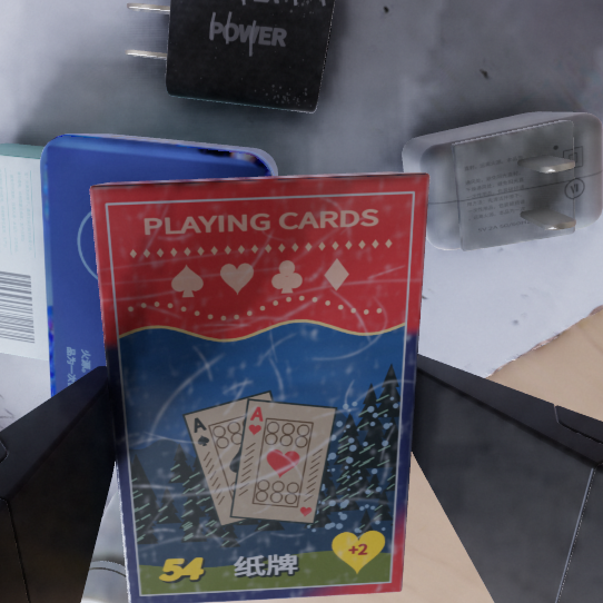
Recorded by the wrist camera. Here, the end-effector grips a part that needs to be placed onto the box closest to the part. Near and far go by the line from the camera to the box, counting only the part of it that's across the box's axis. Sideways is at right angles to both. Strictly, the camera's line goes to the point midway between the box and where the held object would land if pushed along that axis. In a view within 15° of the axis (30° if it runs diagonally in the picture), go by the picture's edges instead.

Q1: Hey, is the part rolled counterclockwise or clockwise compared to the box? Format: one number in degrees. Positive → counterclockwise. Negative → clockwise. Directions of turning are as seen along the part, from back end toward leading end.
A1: 7
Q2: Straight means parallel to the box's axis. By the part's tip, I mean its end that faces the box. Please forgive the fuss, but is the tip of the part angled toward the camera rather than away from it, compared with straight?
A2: No
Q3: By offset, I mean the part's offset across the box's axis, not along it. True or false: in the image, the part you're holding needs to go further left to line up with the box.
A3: True
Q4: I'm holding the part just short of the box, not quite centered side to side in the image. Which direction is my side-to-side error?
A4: Rightward.
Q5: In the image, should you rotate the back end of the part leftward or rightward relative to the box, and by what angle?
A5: Leftward, 9°
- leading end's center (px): (253, 375)
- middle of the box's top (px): (147, 319)
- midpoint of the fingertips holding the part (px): (247, 381)
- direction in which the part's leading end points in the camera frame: [-0.04, -0.25, 0.97]
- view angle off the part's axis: 24°
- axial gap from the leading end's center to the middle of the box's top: 17.0 mm
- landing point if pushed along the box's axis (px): (260, 343)
